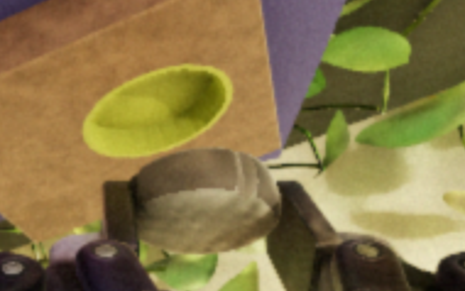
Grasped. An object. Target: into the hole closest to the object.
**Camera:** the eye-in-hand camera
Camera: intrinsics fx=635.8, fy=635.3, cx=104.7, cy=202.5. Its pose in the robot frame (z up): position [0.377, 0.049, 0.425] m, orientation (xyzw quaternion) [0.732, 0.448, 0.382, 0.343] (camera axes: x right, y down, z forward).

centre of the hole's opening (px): (158, 115)
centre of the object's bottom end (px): (197, 180)
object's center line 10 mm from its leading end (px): (200, 211)
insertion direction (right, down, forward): [-0.25, -0.84, 0.47]
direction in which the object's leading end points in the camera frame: [-0.01, -0.84, 0.54]
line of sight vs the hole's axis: 56 degrees
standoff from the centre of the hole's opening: 27 mm
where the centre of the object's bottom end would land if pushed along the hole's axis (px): (167, 104)

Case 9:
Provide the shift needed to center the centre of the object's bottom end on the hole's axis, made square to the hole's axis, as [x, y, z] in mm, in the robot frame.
[3.1, -3.8, 0.0]

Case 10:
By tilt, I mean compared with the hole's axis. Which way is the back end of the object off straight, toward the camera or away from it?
Toward the camera, by 8°.

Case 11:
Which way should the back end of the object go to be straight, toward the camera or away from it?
Away from the camera, by 8°.

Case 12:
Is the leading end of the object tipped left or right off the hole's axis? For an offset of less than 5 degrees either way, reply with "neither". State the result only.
right

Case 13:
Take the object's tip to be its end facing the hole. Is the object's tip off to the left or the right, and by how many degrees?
The right, 12°

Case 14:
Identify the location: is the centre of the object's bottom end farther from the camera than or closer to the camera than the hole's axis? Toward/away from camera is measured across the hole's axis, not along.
closer

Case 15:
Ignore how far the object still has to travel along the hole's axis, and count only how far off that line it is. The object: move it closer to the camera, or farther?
Farther

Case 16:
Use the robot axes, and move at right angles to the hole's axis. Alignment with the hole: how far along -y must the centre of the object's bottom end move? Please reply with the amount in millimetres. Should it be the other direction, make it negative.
4

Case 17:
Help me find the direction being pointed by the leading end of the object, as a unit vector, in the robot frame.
[0.14, 0.21, -0.97]
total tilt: 14 degrees
